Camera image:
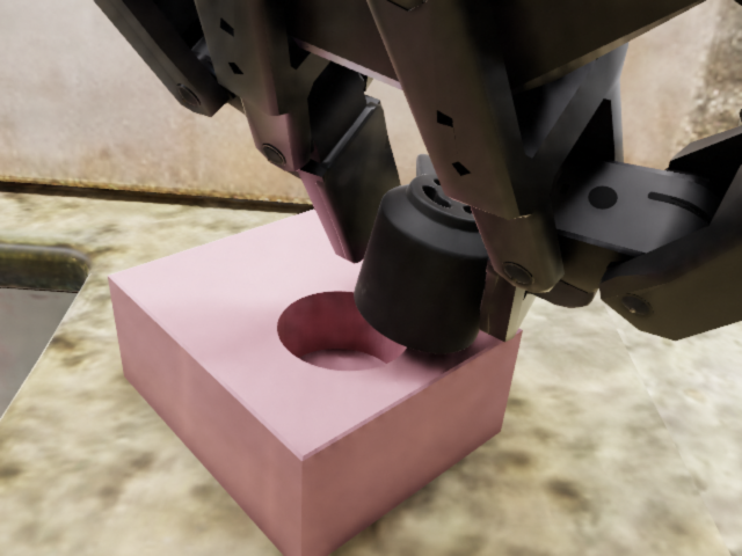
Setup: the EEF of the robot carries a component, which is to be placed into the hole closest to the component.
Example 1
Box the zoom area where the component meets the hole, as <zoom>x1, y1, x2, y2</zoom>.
<zoom>210, 120, 620, 530</zoom>
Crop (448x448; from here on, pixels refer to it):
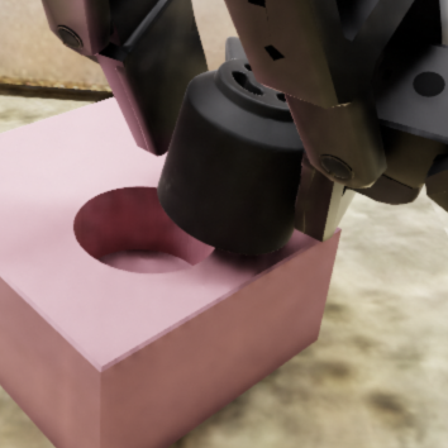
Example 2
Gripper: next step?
Tilt the component's upper end 11 deg left, pivoting on its lower end. Shift the component 16.7 mm left and 2.8 mm towards the camera. Then guide it straight in.
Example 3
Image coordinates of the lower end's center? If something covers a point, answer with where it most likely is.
x=225, y=207
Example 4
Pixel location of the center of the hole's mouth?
x=146, y=226
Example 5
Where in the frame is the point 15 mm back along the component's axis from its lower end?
x=245, y=150
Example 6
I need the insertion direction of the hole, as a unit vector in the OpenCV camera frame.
[-0.06, 0.85, 0.52]
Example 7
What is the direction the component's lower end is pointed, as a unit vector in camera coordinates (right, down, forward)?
[-0.25, 0.81, 0.53]
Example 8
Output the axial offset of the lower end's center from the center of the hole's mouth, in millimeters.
4.7
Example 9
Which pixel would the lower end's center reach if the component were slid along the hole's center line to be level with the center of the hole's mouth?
x=223, y=225
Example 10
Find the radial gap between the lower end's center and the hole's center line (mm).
16.9
